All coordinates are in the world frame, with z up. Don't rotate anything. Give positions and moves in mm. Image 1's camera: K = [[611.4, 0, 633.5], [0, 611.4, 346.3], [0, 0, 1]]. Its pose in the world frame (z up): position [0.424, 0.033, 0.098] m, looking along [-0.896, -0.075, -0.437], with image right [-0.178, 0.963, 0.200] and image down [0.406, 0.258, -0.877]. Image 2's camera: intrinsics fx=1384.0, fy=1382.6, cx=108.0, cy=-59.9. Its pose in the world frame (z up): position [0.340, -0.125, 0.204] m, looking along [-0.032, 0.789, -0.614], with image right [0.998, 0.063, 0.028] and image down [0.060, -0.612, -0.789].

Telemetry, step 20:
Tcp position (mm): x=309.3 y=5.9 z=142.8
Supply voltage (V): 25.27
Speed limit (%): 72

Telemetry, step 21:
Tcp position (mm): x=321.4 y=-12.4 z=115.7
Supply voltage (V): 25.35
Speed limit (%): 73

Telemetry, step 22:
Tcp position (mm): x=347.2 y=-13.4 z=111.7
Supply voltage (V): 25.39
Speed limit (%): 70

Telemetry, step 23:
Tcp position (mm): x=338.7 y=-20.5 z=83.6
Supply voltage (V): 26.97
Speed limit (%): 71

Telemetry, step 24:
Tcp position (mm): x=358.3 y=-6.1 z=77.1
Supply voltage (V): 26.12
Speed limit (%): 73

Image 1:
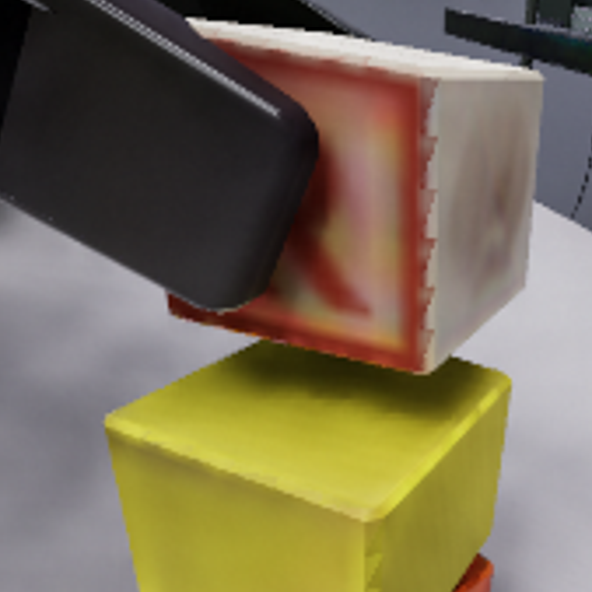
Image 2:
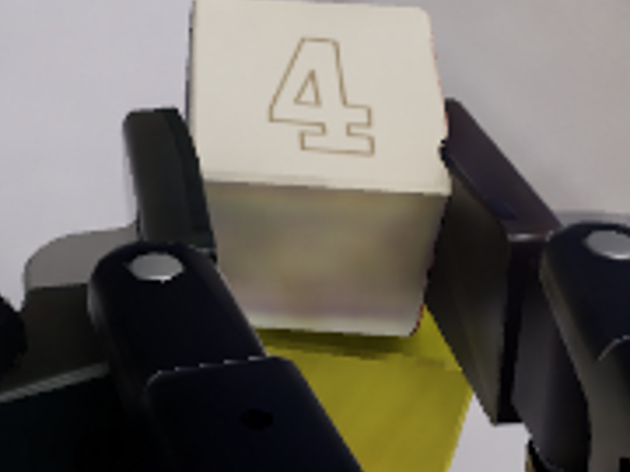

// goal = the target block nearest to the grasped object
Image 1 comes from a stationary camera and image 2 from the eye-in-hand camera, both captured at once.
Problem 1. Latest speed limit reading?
73%

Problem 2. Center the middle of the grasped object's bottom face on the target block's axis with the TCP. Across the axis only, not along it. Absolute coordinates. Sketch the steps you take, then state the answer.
Now at x=358.3 y=-6.1 z=77.1
Move by x=10.2 y=2.1 z=0.0
x: 358.3 + 10.2 = 368.5
y: -6.1 + 2.1 = -4.0
z: 77.1 + 0.0 = 77.1
Answer: x=368.5 y=-4.0 z=77.1

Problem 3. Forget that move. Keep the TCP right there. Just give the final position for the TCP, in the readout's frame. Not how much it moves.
x=358.3 y=-6.1 z=77.1
